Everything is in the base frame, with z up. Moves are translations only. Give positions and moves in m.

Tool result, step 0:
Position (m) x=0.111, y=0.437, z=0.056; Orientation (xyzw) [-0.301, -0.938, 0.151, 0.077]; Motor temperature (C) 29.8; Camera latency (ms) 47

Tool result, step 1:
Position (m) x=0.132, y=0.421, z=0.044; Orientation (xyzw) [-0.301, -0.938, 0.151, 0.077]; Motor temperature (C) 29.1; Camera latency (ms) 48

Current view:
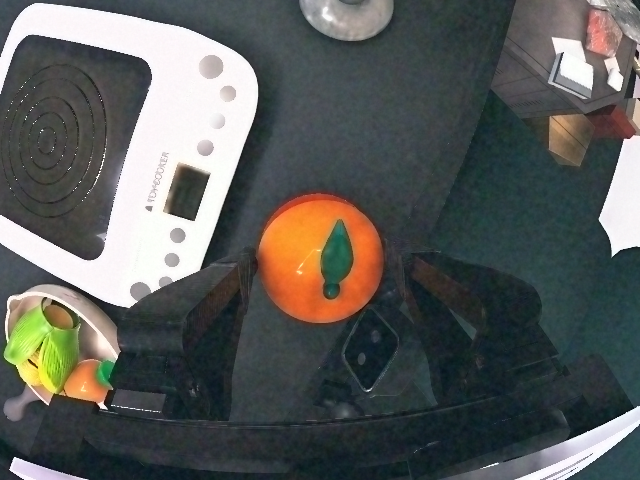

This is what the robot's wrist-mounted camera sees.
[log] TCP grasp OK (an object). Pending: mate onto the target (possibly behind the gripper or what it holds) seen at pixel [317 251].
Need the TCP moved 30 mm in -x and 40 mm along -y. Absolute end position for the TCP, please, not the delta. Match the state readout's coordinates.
x=0.102, y=0.381, z=0.044
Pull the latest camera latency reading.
48 ms
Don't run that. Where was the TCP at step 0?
x=0.111, y=0.437, z=0.056
